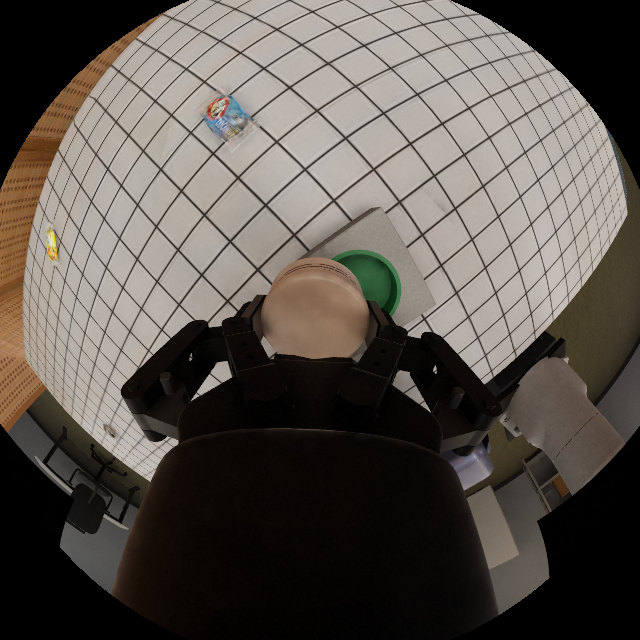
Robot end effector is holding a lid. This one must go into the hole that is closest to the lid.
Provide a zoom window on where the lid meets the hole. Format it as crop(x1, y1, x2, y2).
crop(130, 120, 410, 400)
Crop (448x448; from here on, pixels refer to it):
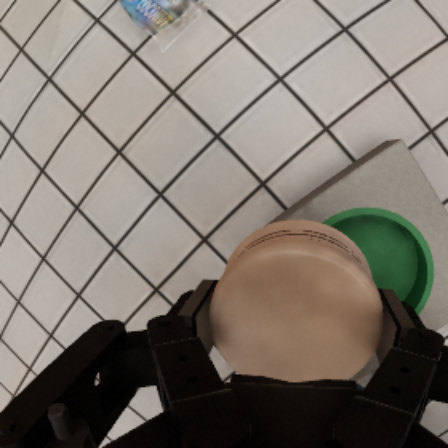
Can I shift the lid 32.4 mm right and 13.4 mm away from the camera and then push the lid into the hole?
Not yet. Tilt the lid's tail end 3 degrees right and 6 degrees towards the camera, pivoting on its leading end. Then make that move, and push it straight in.
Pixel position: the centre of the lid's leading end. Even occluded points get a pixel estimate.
[297, 291]
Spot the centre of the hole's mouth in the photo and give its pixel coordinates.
[365, 278]
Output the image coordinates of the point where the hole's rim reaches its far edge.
[377, 334]
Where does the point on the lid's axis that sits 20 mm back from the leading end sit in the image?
[296, 315]
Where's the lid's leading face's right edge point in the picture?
[371, 274]
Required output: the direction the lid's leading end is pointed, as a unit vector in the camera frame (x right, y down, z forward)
[0.01, -0.52, 0.85]
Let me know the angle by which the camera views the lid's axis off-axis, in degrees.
27
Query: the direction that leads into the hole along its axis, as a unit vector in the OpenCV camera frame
[-0.01, -0.42, 0.91]
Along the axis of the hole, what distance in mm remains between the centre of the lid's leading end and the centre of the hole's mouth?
30.2 mm
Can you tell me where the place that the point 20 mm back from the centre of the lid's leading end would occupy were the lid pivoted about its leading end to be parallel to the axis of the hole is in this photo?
[297, 310]
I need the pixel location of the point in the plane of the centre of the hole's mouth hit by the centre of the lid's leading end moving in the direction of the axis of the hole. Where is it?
[297, 270]
